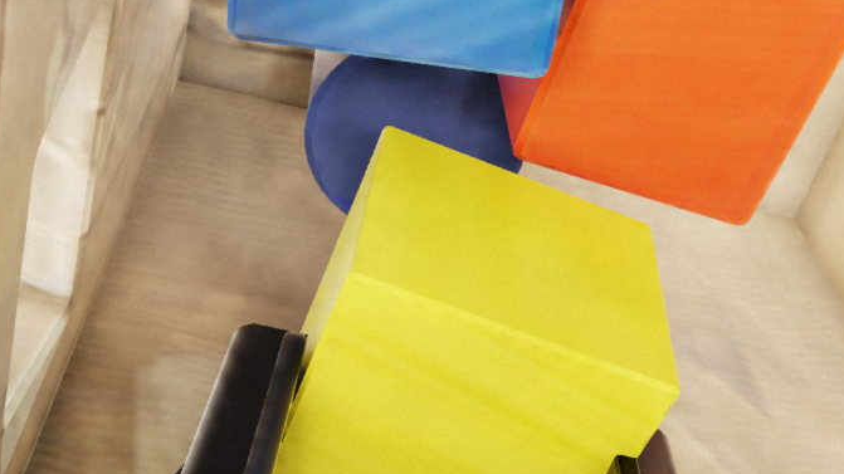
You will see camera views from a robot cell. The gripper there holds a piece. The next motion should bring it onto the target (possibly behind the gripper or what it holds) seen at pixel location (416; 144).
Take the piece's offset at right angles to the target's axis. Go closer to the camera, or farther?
Closer.

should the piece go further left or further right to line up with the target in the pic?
further left

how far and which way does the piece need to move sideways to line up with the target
4.8 mm left

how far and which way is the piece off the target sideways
4.8 mm right

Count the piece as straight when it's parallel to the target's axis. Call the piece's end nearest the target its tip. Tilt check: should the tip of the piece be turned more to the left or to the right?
left
